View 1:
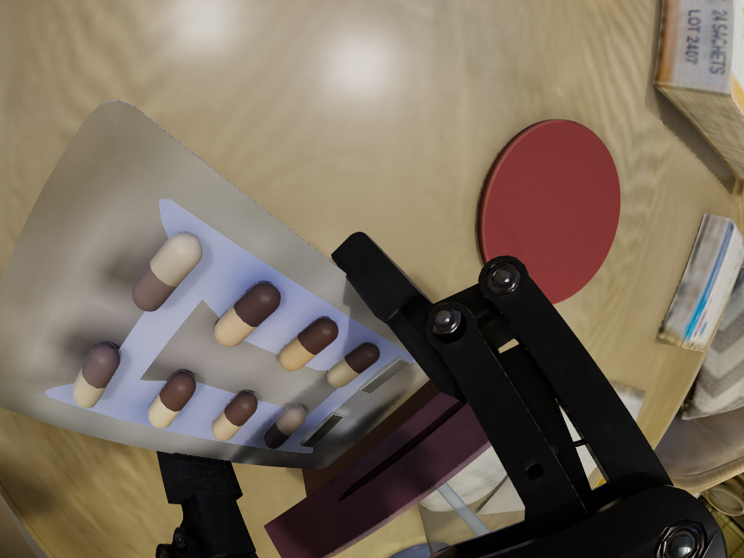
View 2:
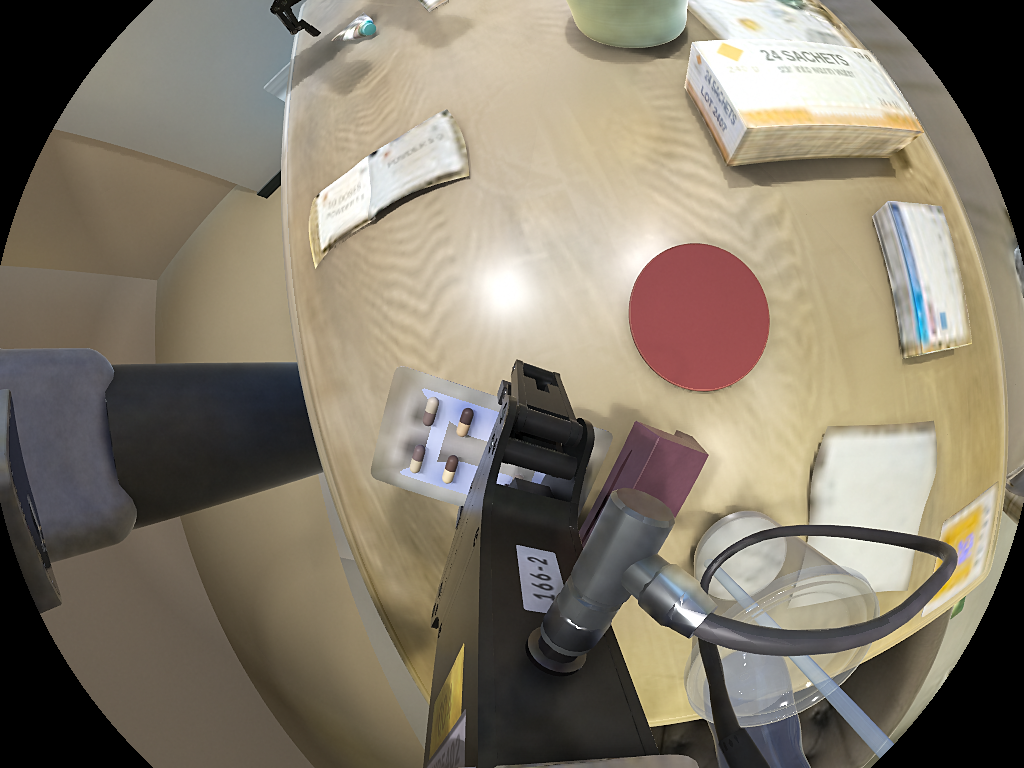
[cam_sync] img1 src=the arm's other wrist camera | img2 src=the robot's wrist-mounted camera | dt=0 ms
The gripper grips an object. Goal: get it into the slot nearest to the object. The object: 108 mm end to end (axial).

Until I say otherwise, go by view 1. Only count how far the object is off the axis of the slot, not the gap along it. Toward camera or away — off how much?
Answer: 5.5 mm away from the camera.

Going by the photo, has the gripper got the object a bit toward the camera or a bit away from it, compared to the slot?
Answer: A bit away from the camera, 5.5 mm.

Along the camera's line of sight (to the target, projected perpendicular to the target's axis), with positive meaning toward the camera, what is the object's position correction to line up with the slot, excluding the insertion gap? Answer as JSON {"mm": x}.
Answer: {"mm": 5.5}

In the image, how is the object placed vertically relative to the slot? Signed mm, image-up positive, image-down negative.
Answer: +10.5 mm

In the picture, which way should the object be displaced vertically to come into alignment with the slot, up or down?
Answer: Down

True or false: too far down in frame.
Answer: False

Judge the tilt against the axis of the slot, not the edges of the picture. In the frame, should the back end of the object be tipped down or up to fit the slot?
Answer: down

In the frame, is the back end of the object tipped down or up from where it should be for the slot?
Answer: up

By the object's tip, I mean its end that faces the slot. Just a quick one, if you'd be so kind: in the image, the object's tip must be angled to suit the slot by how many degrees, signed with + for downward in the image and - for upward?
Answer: -3°

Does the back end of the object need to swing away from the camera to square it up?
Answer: No
